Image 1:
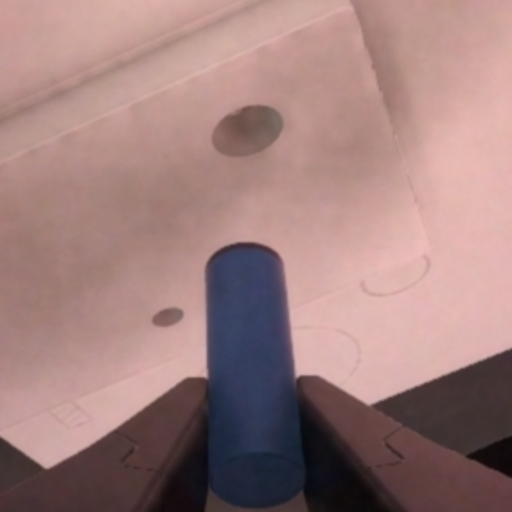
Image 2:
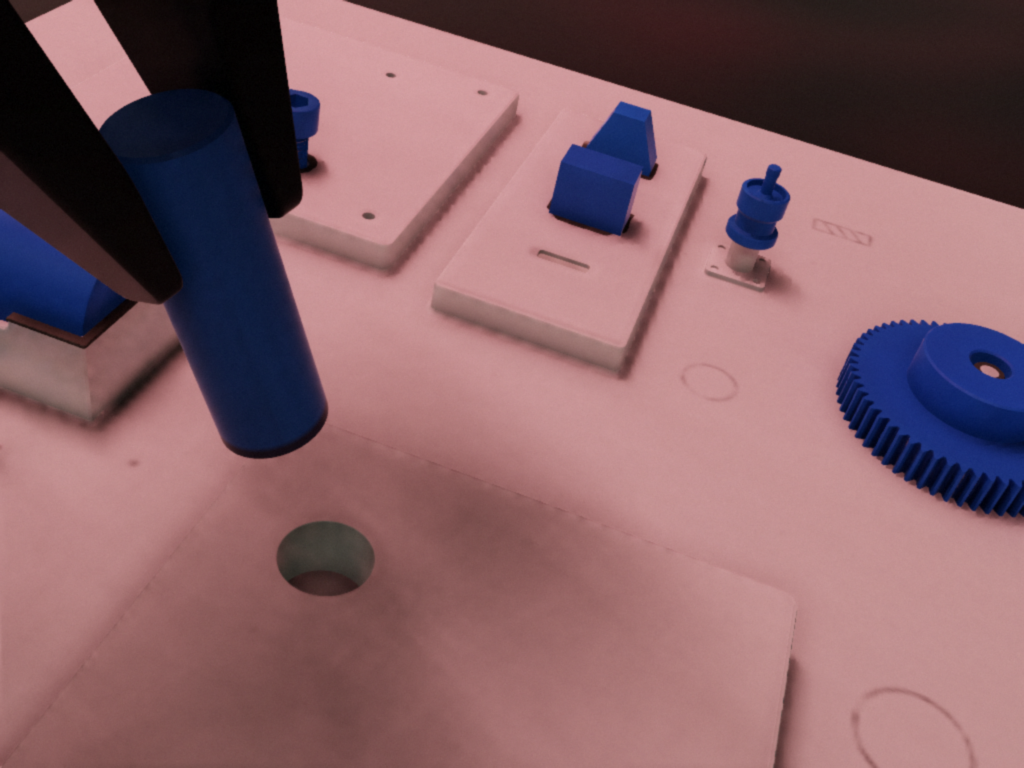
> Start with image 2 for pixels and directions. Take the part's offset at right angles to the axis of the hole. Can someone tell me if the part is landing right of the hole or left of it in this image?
It's landing left of it.
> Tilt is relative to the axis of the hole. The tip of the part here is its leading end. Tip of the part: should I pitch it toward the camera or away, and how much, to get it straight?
Toward, 3°
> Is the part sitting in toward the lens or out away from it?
in
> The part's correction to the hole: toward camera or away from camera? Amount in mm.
Away from camera, 7 mm.
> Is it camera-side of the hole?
Yes.
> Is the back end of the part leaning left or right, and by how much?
Left, 16°
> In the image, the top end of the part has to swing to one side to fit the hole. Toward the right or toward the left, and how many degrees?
Toward the right, 16°
